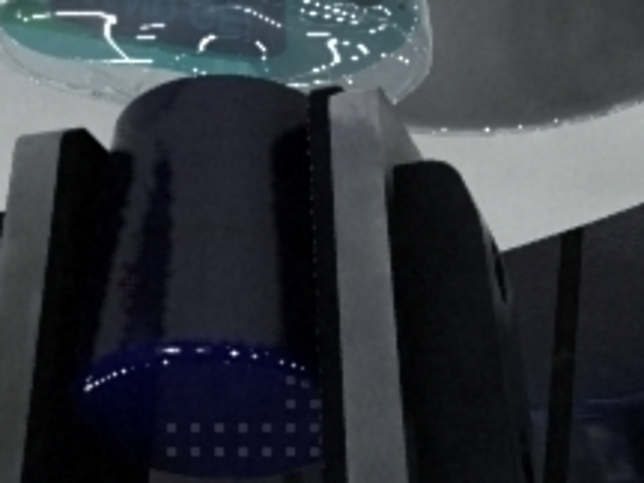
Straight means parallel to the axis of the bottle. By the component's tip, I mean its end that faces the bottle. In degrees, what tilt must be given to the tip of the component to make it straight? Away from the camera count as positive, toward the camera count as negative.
-10°
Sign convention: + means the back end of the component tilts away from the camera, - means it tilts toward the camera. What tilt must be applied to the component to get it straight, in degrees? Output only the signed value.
+10
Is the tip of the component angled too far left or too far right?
Too far right
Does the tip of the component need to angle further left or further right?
Further left
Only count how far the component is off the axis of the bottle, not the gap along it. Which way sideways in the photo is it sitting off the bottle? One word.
right
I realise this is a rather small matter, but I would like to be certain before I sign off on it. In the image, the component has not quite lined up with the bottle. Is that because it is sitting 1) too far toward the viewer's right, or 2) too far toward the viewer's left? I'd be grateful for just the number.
1
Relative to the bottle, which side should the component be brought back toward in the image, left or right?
Left
